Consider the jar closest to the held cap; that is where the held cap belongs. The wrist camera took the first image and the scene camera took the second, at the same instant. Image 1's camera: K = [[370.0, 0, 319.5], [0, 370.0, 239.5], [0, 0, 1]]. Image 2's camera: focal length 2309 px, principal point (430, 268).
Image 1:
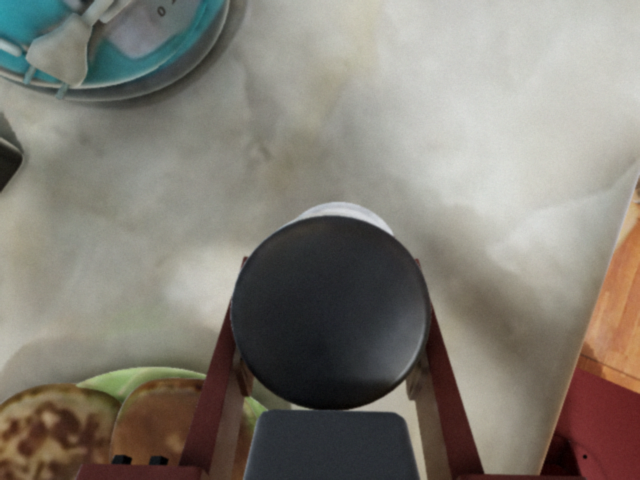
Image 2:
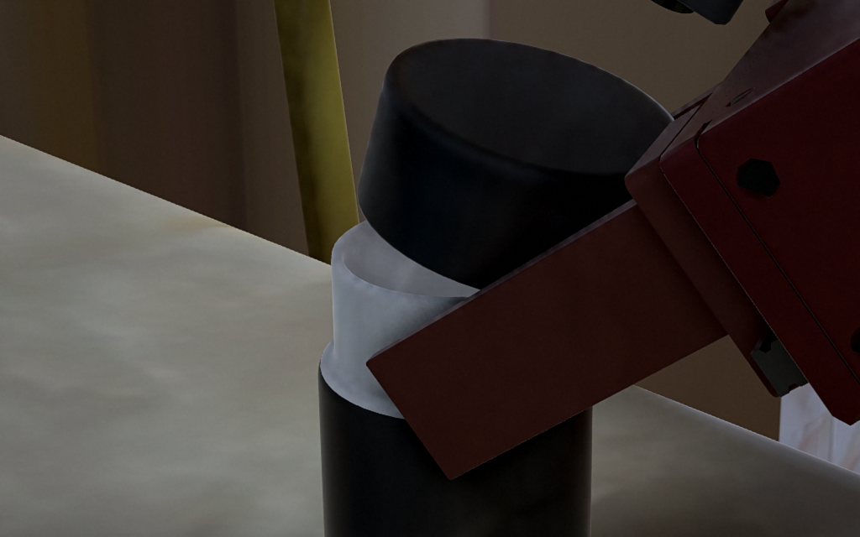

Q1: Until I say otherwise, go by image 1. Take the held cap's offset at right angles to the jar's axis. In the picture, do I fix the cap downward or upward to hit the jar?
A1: Fix it upward in the picture.
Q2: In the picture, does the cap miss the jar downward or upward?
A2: It misses downward in the picture.
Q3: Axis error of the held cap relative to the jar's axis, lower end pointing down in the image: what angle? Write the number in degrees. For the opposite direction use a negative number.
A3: -15
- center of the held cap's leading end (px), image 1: (329, 293)
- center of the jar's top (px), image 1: (338, 263)
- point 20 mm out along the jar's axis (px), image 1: (340, 257)
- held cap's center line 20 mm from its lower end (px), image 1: (330, 314)
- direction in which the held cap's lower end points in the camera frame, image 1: [0.01, -0.12, 0.99]
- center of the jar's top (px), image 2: (453, 249)
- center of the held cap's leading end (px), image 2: (503, 223)
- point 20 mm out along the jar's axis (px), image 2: (452, 139)
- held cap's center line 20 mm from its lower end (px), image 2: (533, 117)
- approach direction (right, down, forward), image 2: [0.02, 0.91, 0.40]
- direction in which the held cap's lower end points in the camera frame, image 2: [-0.23, 0.85, 0.47]
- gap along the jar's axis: 7.2 mm
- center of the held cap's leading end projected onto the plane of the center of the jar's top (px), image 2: (503, 263)
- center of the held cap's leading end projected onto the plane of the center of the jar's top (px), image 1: (329, 293)
